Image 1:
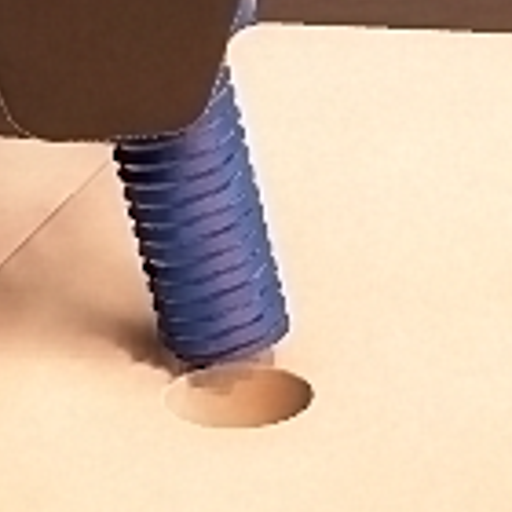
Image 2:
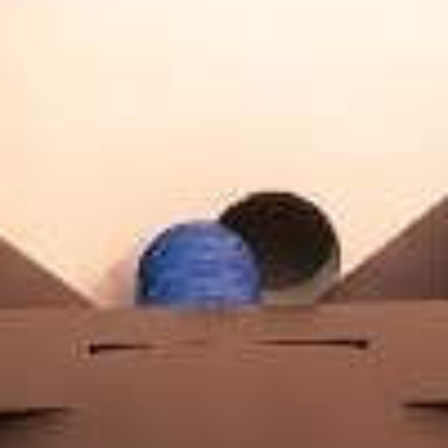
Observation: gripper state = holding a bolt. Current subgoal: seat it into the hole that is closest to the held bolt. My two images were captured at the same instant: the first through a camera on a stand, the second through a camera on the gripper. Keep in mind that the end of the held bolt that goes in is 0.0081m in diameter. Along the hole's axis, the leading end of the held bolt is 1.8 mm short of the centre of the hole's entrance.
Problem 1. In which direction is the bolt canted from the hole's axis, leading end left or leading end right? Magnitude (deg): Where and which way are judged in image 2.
Left, 3°

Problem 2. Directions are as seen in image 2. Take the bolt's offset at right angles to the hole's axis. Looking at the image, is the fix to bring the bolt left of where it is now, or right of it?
The fix is to bring it right.

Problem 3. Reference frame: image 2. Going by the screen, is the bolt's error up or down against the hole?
The error is down on the screen.

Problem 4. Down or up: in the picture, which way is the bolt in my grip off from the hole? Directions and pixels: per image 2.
down

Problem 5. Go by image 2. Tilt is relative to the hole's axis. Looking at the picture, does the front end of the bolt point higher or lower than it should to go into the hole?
higher

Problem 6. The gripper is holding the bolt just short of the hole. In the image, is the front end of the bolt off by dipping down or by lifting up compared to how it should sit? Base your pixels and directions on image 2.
up
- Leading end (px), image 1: (226, 334)
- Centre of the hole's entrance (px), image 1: (237, 394)
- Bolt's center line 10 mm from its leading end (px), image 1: (191, 192)
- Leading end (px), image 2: (197, 278)
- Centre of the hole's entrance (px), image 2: (272, 259)
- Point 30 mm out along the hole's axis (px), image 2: (266, 341)
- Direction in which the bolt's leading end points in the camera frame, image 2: [-0.06, -0.33, 0.94]
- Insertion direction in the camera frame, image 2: [0.00, -0.14, 0.99]
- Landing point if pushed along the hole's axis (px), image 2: (198, 274)
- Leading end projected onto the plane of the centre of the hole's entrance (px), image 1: (227, 360)

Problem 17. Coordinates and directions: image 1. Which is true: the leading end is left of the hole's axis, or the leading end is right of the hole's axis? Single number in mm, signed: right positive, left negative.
-0.6
